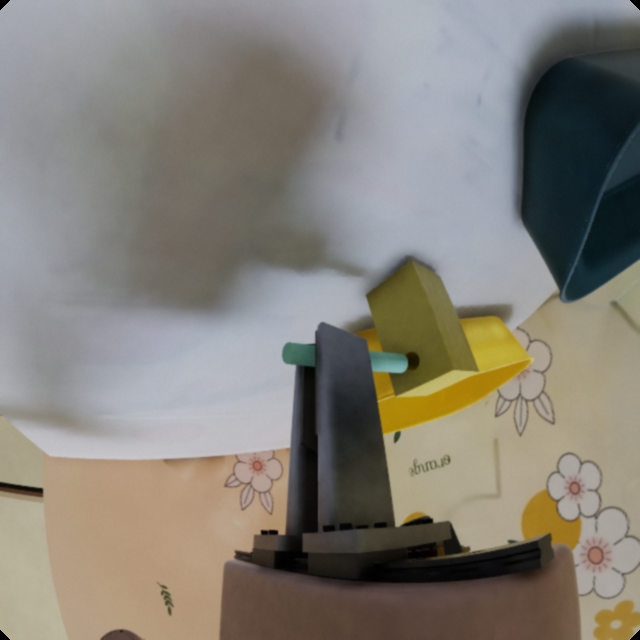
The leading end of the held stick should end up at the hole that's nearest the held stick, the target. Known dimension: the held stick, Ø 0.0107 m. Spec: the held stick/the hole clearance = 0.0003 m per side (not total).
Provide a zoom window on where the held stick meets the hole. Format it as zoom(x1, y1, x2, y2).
zoom(350, 320, 450, 420)
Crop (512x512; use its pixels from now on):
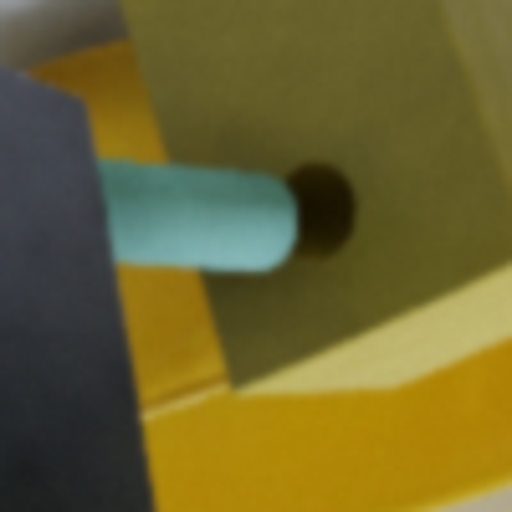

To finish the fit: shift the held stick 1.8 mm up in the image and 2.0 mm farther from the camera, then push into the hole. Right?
Not yet. That move goes the wrong way. Tilt the held stick's tail end 4° closer to the camera, pivoting on its leading end. Shift the held stick 1.8 mm up in the image and 2.0 mm closer to the camera. Then push it straight in.
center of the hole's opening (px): [313, 211]
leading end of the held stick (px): [261, 222]
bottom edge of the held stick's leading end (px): [256, 271]
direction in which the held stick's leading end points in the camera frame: [0.82, 0.15, 0.56]
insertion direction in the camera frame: [0.77, 0.16, 0.61]
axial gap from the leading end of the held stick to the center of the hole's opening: 7.1 mm
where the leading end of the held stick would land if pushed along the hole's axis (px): [298, 226]
